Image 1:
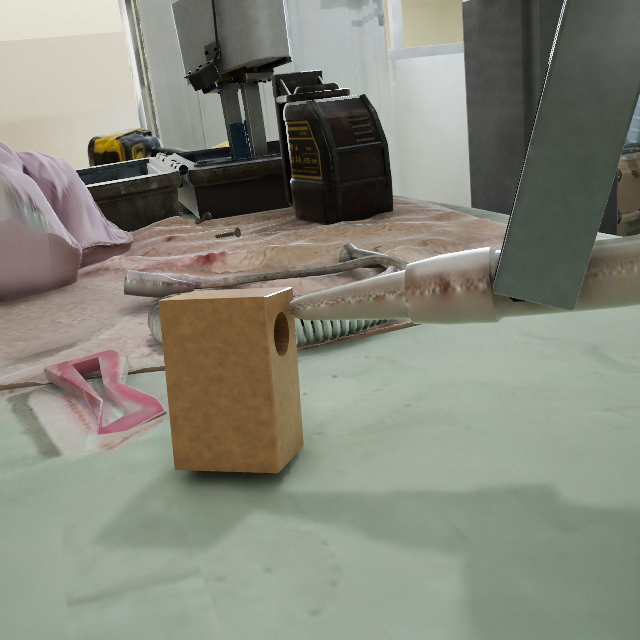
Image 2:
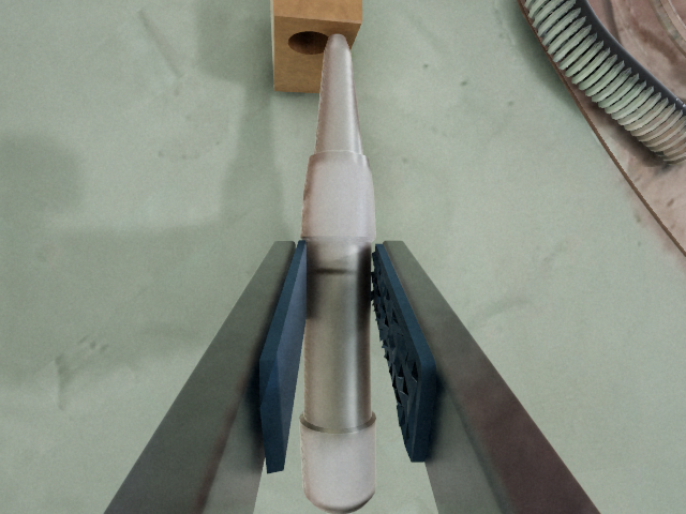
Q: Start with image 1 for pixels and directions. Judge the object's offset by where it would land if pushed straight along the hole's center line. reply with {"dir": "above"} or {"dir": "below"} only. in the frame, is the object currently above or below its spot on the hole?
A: {"dir": "above"}
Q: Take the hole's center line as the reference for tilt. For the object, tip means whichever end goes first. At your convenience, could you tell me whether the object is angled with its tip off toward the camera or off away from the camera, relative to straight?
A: Away
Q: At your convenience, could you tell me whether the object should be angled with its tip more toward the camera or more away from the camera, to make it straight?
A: Toward
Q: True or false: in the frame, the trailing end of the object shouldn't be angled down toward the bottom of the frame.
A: False
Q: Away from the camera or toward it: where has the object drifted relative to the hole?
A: Away from it
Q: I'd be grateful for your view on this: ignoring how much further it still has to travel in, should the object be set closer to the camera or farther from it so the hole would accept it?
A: closer
